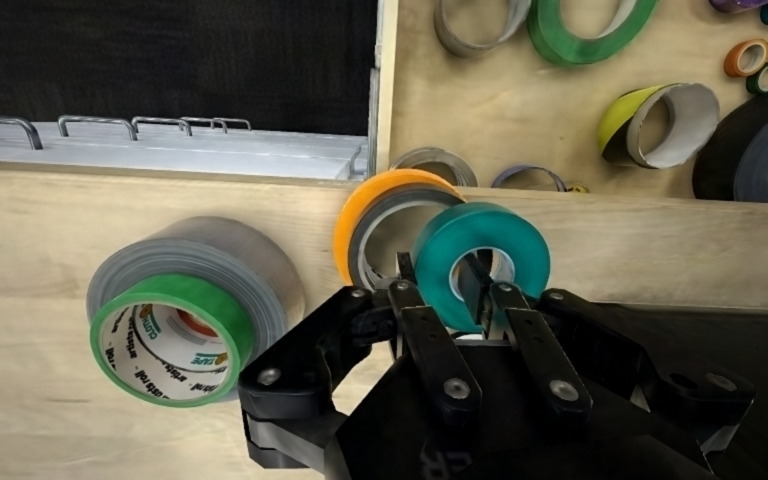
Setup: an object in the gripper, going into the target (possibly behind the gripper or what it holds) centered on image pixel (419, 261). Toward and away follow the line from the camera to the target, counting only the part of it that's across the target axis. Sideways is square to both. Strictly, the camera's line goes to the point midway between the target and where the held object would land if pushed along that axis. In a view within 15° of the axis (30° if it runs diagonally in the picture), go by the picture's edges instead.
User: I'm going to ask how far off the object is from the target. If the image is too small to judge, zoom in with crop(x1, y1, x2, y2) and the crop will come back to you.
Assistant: crop(290, 50, 630, 390)
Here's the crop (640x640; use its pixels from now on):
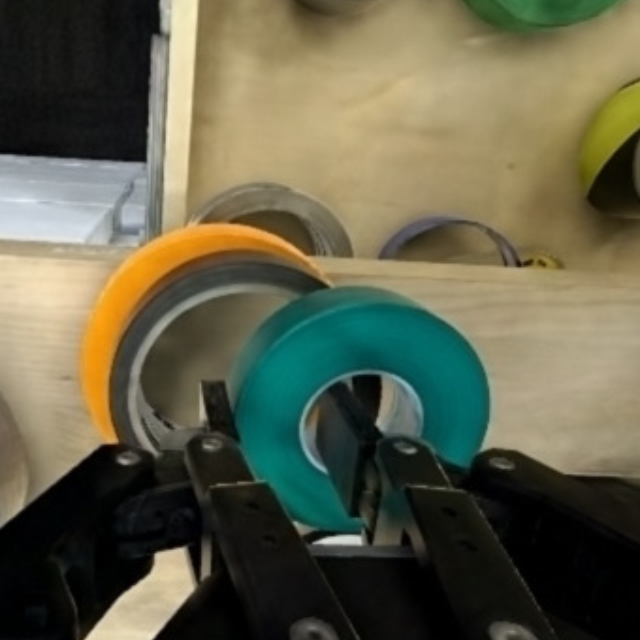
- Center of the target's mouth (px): (243, 398)
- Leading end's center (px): (341, 397)
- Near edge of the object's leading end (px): (300, 296)
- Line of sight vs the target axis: 26°
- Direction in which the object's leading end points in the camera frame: [-0.01, -0.36, 0.93]
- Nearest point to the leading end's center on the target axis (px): (249, 419)
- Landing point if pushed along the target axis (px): (329, 377)

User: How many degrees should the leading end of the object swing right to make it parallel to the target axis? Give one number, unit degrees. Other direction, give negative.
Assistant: 1
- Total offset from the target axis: 29.7 mm
